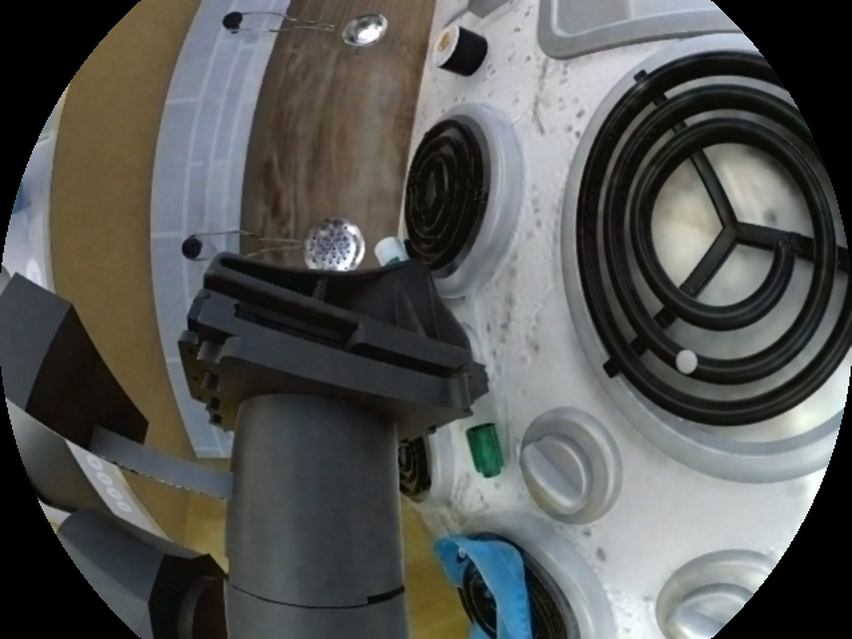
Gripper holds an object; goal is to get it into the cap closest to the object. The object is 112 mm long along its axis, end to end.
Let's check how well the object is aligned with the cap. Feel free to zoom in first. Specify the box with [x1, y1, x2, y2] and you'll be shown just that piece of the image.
[410, 340, 550, 480]
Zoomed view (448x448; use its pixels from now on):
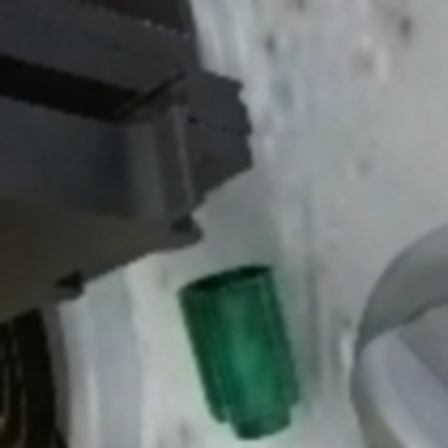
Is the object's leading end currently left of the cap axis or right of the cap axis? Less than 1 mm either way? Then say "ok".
left
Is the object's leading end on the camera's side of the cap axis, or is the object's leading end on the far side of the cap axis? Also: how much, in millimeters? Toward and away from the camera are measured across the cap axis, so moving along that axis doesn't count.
Can't tell exactly from this view: somewhere between 9.0 mm to the camera's side and 8.0 mm to the far side. I'd look again from closer, or from another side.
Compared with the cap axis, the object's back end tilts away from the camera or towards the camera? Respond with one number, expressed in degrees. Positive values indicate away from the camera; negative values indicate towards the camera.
+8.3
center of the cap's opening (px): (225, 278)
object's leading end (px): (195, 243)
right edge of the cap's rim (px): (267, 267)
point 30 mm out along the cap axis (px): (180, 103)
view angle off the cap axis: 79.4°
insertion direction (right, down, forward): [0.24, 0.95, -0.21]
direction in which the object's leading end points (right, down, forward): [0.41, 0.84, -0.36]
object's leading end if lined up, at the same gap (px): (214, 233)
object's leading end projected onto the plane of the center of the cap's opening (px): (207, 290)
